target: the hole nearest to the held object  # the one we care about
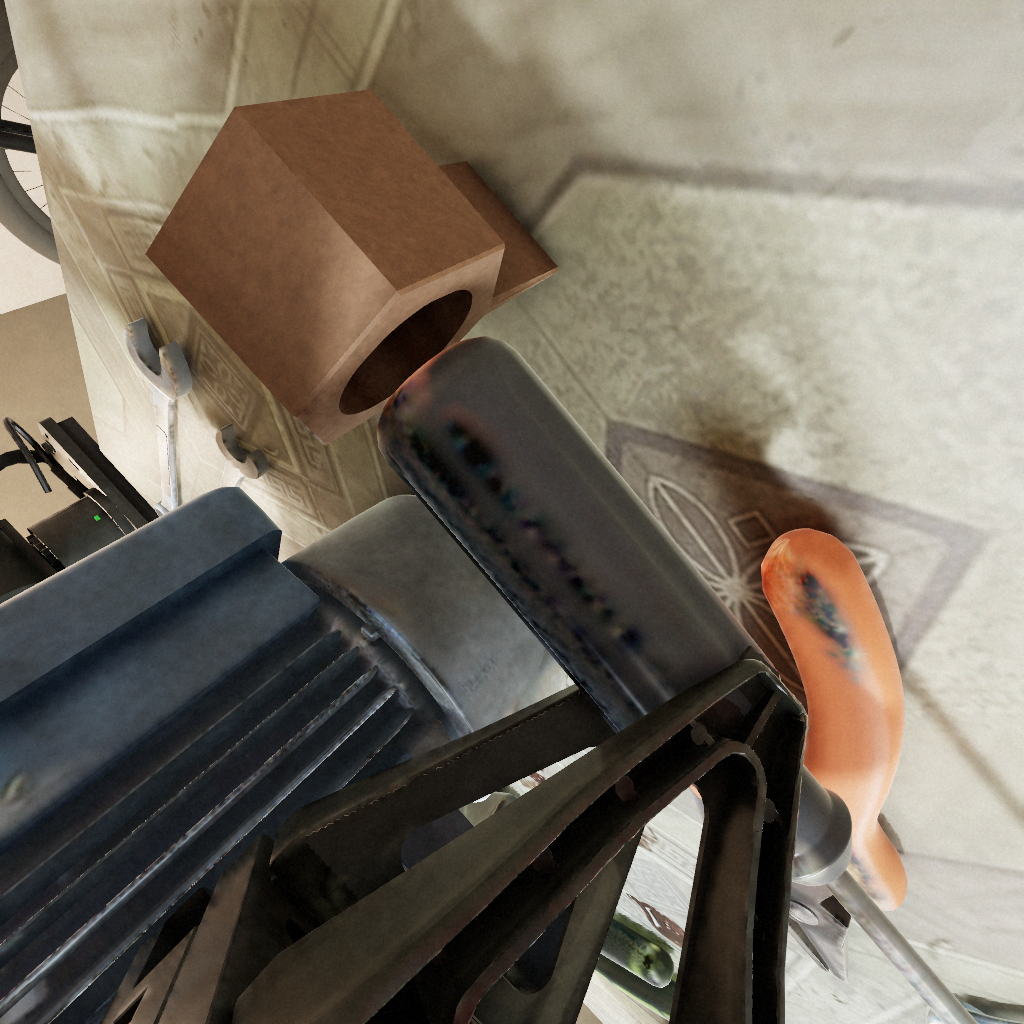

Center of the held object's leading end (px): [426, 377]
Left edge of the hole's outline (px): [343, 414]
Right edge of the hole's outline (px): [473, 295]
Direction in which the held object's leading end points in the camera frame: [-0.64, -0.77, -0.05]
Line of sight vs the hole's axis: 75°
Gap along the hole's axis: 0.61 cm
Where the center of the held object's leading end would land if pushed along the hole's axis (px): [401, 349]

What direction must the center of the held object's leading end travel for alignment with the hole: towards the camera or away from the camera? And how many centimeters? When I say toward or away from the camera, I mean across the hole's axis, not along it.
0.51 cm away

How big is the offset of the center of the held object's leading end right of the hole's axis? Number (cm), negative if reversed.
-0.01

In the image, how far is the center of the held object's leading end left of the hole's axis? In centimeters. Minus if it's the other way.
0.01
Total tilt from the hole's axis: 2°
